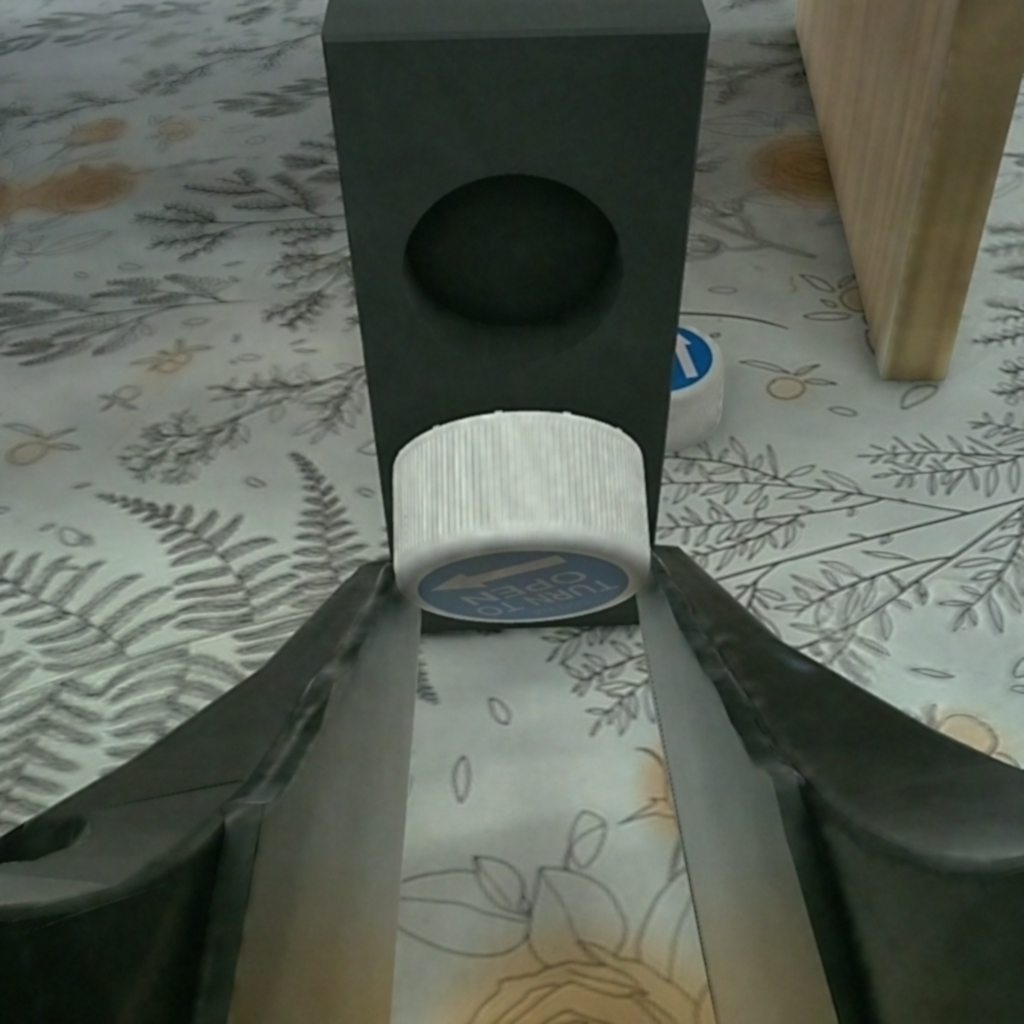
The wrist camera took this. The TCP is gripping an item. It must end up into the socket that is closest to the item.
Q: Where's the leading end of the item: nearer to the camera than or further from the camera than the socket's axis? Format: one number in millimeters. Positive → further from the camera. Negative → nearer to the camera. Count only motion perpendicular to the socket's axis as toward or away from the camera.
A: 2.8
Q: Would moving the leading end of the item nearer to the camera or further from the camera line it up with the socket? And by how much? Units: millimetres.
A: 2.8 mm nearer
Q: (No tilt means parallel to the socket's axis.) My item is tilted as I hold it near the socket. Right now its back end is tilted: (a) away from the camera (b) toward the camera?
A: a
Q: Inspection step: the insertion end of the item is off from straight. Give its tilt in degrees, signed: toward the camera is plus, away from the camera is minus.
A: 22°
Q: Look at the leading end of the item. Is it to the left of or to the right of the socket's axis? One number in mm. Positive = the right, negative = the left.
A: -0.5
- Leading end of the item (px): [517, 466]
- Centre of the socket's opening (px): [512, 274]
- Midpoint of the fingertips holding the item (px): [520, 511]
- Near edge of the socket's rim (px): [508, 174]
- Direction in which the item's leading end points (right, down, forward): [-0.04, -0.92, 0.38]
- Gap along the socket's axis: 37.0 mm
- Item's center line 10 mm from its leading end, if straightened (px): [520, 525]
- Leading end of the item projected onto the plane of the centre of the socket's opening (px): [510, 291]
